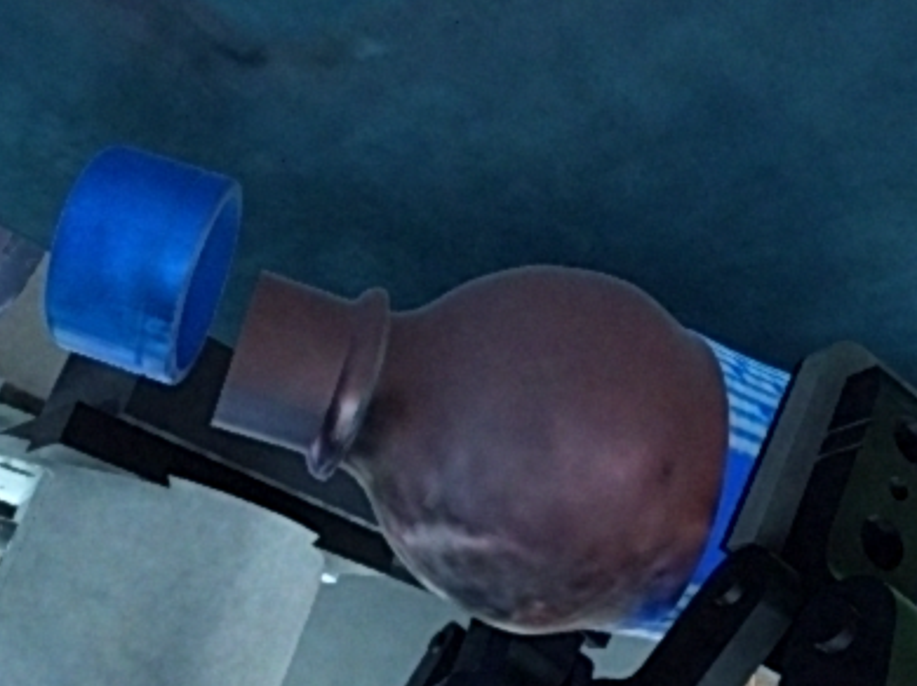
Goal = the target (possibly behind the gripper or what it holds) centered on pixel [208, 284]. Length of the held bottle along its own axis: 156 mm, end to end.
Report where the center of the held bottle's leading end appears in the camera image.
(233, 346)
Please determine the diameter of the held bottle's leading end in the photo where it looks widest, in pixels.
163
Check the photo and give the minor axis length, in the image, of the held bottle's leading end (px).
5
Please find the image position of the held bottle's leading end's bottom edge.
(207, 423)
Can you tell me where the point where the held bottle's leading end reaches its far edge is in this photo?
(236, 344)
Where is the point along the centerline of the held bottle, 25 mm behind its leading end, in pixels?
(385, 396)
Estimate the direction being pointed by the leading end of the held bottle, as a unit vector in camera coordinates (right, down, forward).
[-0.92, -0.31, -0.23]
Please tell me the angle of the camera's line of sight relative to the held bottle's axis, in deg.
88.3
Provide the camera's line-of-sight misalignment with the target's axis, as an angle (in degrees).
80.1
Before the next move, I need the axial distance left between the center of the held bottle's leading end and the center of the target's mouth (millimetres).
4.8
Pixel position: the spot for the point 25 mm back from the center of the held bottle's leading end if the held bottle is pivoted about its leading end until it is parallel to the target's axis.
(387, 396)
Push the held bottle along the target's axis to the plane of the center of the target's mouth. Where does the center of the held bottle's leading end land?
(203, 336)
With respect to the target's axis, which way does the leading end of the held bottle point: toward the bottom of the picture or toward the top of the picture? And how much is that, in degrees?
0.4° up
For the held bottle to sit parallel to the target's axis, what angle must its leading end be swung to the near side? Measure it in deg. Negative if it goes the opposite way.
-5.2
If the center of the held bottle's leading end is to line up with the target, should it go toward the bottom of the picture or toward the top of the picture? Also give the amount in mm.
7.5 mm up
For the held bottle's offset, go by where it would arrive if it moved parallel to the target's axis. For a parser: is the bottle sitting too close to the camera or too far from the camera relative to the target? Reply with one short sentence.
It is too far from the camera.
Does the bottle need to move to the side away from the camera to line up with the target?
No
